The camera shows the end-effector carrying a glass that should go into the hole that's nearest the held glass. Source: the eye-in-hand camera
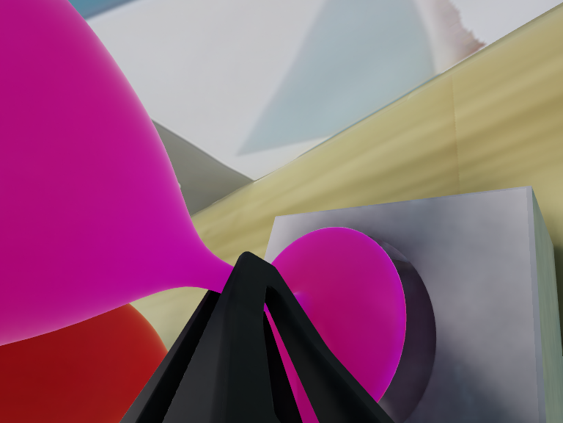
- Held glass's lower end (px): (311, 316)
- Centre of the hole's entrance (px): (333, 324)
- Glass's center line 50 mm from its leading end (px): (205, 270)
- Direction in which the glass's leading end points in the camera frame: [0.69, 0.47, 0.56]
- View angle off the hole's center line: 35.4°
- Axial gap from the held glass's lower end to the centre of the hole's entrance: 12.2 mm
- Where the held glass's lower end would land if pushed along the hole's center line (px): (330, 323)
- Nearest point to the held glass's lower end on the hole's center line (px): (315, 318)

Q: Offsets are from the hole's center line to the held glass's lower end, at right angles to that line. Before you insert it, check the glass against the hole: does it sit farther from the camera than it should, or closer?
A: Farther

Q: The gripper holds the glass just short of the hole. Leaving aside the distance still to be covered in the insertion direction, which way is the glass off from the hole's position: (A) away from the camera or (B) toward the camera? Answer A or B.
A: A

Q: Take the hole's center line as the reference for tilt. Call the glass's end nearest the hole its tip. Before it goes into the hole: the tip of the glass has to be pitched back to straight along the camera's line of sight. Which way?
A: Away from the lens
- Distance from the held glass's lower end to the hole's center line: 1.6 mm
